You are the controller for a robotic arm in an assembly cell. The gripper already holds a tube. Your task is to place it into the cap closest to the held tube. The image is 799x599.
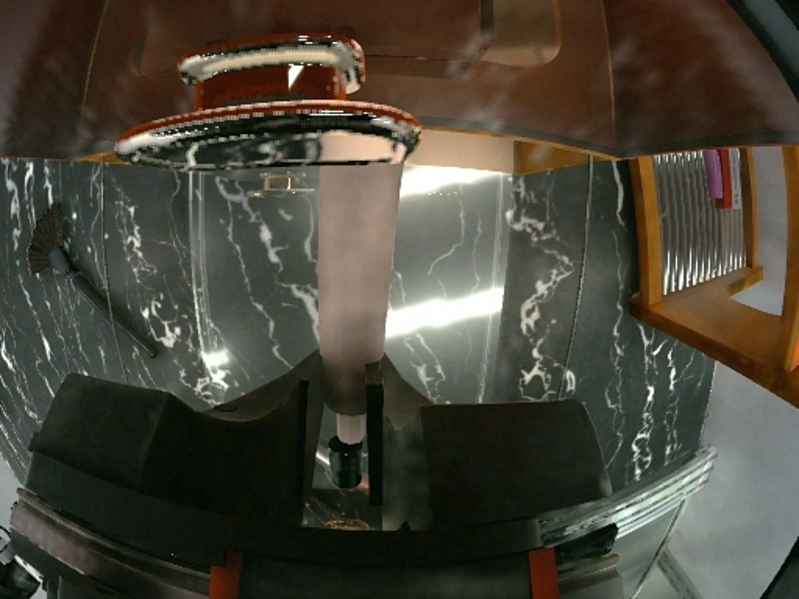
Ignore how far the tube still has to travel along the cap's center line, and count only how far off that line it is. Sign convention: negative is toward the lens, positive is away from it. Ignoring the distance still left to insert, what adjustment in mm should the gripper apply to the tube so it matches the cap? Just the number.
3
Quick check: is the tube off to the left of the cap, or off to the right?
It's off to the right.
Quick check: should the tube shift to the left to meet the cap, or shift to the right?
It should shift to the left.
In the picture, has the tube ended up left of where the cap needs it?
No
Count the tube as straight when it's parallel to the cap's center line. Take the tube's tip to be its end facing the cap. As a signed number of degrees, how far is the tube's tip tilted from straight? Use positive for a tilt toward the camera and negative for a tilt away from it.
-10°
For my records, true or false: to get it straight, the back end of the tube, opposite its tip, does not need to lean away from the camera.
False
